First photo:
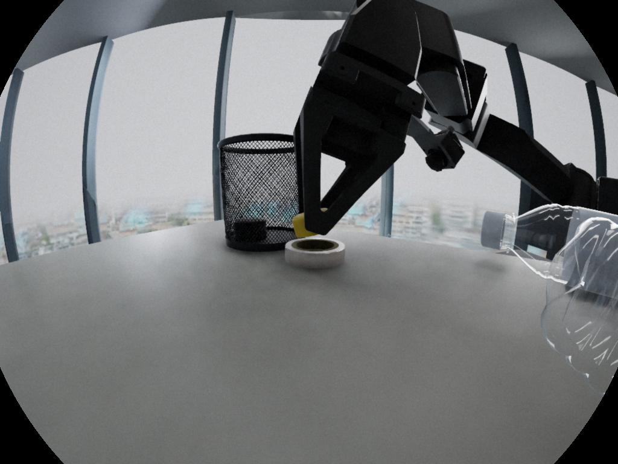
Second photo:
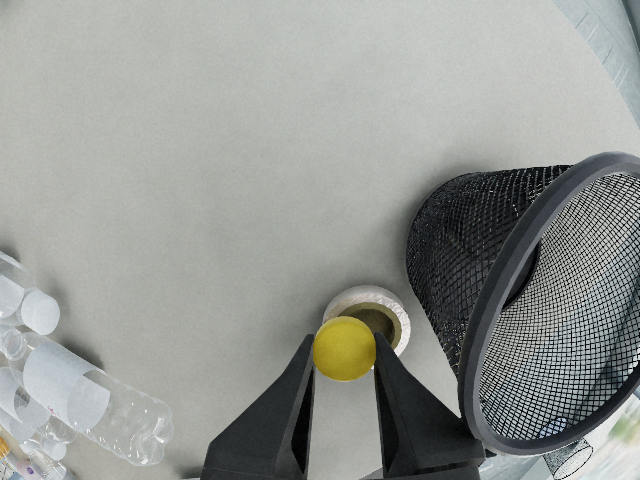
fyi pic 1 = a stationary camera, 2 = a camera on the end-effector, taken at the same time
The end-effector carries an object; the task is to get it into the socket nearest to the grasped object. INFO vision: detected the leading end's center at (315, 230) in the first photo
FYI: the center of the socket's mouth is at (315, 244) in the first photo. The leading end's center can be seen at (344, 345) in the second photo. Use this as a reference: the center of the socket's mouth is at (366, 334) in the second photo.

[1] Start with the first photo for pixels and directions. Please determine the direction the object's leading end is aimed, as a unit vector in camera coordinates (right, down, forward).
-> [0.25, 0.94, 0.23]
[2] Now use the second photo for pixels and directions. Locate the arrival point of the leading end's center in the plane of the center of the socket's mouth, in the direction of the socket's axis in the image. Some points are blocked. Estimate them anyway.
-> (344, 331)
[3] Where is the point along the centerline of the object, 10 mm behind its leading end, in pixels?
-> (344, 351)
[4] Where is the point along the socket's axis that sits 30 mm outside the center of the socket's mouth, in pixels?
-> (371, 367)
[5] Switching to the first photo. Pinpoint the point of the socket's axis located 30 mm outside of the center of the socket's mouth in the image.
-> (315, 206)
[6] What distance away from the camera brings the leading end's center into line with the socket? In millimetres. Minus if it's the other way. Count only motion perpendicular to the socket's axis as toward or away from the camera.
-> 12
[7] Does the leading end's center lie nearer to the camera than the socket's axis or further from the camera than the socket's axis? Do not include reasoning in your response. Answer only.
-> Nearer
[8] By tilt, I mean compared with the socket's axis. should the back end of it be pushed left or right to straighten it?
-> right
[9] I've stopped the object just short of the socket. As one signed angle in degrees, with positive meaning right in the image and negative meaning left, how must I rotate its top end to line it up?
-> 15°
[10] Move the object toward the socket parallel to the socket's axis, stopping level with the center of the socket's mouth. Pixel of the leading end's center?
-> (314, 248)
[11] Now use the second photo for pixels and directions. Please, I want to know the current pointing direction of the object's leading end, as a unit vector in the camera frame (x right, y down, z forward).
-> [0.07, 0.06, 1.00]
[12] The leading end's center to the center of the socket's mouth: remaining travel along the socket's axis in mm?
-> 14 mm
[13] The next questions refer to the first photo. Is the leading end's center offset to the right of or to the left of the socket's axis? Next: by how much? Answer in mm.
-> 0 mm
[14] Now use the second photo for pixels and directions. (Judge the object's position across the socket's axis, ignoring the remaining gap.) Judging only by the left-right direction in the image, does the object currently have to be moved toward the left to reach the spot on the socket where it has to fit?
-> No
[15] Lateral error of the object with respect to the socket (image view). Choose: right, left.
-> Left
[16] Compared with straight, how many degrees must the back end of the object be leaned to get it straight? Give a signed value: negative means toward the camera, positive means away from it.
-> +15°
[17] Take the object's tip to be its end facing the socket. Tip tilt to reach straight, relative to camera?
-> 15° toward the camera.
